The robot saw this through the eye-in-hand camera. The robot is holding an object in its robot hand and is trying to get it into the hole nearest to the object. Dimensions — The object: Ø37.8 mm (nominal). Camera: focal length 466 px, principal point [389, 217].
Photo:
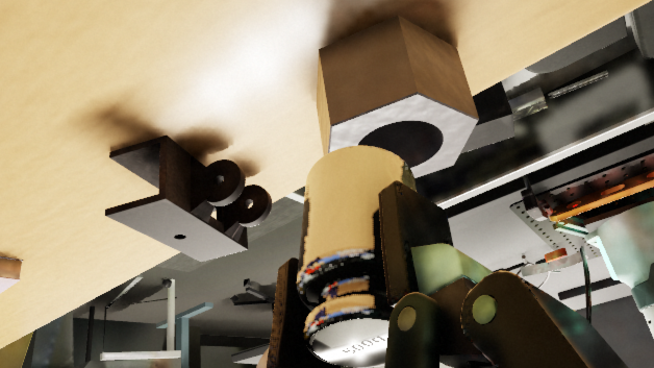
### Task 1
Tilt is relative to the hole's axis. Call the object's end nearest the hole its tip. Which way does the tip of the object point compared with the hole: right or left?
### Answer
Right
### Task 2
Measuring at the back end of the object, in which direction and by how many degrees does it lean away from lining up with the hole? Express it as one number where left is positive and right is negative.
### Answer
+5°
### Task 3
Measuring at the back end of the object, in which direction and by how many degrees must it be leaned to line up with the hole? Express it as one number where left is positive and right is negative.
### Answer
-5°
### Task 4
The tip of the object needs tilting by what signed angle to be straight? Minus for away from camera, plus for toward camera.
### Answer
+18°
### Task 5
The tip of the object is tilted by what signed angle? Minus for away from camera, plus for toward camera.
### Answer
-18°
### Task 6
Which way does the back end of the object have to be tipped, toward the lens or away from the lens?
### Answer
Away from the lens
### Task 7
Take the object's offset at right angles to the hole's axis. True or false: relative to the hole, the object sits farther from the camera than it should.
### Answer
False
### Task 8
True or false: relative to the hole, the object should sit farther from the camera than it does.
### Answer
True
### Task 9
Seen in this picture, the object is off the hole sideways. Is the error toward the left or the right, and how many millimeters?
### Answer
Toward the left, 17.4 mm
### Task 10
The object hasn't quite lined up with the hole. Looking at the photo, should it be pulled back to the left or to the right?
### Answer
It should be pulled back to the right.
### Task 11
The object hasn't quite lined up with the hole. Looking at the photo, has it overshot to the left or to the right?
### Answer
It has overshot to the left.
